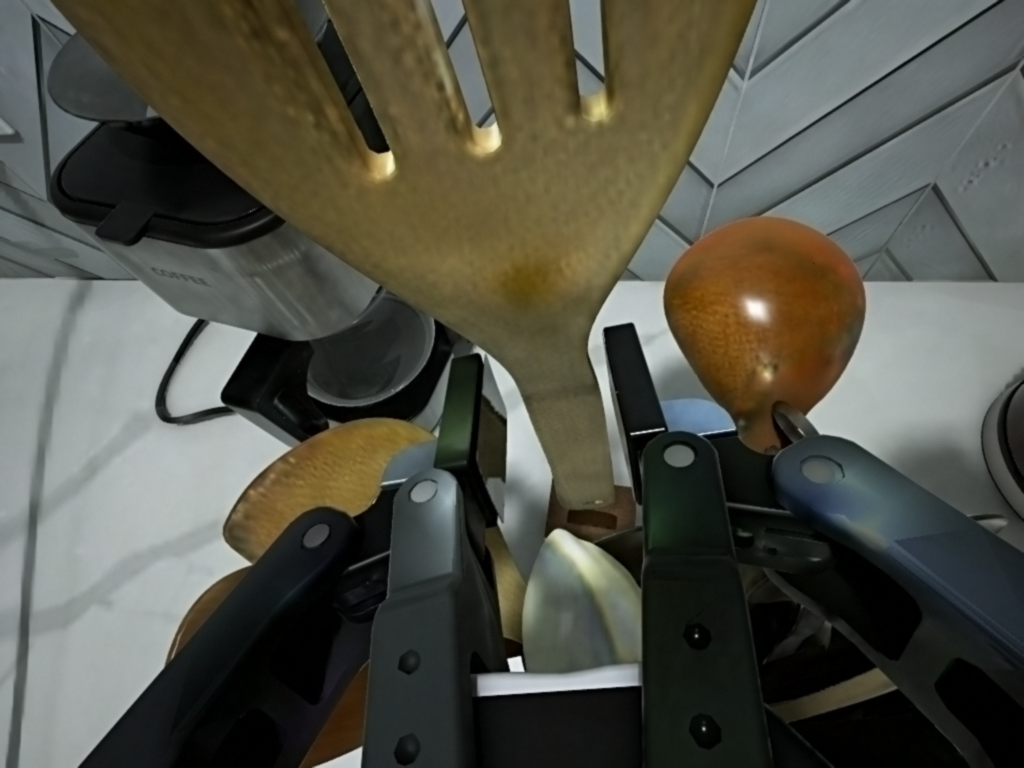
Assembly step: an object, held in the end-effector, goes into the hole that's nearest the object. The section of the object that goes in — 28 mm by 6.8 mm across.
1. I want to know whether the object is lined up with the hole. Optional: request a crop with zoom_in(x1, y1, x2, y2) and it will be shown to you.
zoom_in(510, 440, 660, 590)
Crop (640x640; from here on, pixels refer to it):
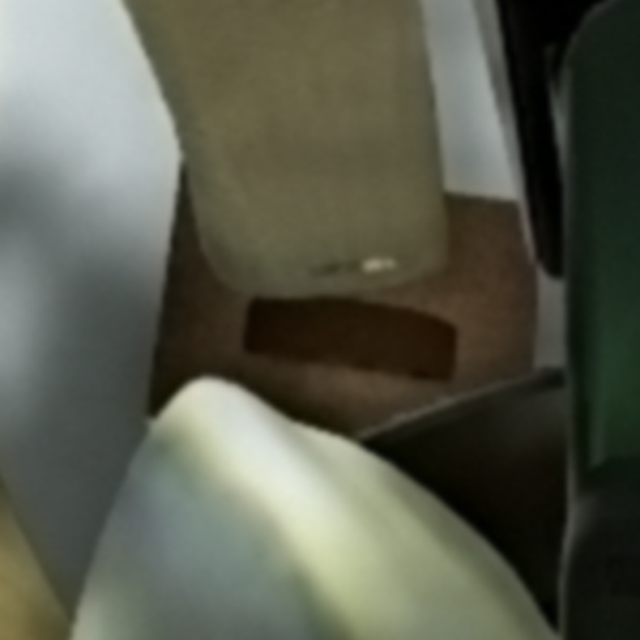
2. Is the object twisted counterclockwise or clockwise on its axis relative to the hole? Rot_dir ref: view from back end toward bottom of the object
Counterclockwise
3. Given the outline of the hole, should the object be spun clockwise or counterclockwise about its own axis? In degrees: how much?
Clockwise, 14°
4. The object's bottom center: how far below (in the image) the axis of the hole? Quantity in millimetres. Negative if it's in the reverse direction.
5
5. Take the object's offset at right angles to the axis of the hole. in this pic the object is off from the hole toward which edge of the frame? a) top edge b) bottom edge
b
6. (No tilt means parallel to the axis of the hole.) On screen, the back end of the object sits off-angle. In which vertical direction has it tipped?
Down
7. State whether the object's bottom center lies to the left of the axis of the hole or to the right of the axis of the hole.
Left
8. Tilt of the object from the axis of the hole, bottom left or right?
Right
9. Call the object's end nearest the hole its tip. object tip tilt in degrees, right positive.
5
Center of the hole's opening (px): [350, 333]
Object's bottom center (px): [342, 271]
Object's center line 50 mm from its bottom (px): [313, 185]
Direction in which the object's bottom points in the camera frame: [0.20, 0.40, 0.90]
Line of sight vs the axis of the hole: 14°
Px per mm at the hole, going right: 6.7
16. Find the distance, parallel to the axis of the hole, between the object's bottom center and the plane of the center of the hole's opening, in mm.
Hard to tell from nearly end-on: roughly 38 to 73 mm. A side view would settle it.
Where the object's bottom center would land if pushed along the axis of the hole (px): [335, 369]
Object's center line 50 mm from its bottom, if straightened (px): [350, 145]
